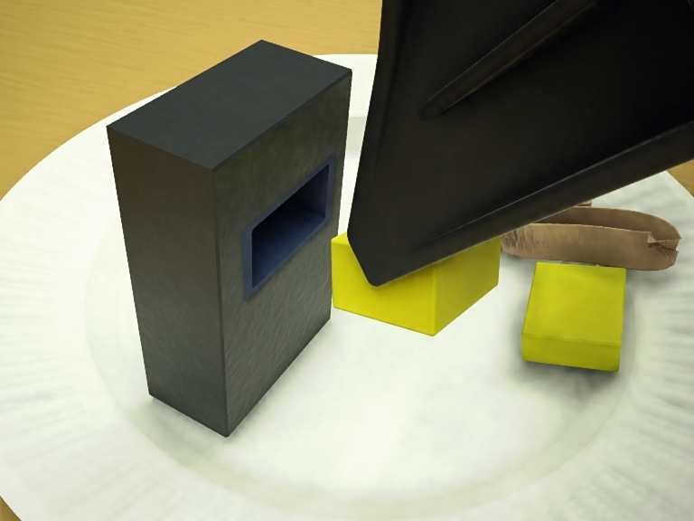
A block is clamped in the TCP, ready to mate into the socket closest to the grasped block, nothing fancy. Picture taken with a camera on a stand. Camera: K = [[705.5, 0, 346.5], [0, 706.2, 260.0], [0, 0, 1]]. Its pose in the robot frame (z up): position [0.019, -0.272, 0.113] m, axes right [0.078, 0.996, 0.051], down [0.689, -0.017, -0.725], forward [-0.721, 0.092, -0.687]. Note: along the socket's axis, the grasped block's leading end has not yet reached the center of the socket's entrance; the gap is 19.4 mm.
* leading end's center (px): (370, 252)
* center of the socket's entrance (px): (292, 224)
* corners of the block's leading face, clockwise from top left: (329, 238), (406, 201), (405, 263), (331, 308)
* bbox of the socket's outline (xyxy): [251, 163, 329, 289]
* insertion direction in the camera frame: [-0.87, -0.37, 0.33]
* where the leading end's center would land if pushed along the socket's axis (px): (298, 221)
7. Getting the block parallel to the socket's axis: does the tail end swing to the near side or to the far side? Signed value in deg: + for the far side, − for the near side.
13.7
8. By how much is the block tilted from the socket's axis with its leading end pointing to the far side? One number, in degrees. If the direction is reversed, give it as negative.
13.7
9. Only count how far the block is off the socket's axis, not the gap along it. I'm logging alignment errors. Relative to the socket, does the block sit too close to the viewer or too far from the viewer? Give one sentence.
It sits too far from the viewer.
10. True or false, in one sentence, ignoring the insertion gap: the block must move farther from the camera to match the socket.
False, it must not move farther from the camera.
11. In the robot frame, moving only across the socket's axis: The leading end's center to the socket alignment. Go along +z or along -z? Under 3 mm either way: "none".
none
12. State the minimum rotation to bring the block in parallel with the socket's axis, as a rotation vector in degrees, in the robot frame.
[-13, 9, 3]
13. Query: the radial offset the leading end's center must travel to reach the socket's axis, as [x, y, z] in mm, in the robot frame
[2.3, -1.6, 1.2]
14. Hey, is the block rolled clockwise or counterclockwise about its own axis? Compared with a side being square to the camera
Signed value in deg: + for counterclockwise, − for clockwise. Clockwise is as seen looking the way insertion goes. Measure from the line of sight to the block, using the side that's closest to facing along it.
24.5
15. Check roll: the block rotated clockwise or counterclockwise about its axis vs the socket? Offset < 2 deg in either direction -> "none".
clockwise
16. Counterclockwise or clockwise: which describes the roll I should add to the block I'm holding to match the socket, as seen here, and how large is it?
Counterclockwise, 13.3°.
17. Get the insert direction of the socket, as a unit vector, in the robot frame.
[-0.56, -0.83, 0.00]
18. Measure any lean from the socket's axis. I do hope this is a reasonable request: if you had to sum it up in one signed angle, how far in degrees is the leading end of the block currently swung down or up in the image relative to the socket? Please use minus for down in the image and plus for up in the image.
-8.4°
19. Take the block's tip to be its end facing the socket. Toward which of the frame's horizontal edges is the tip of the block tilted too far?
Toward the bottom edge
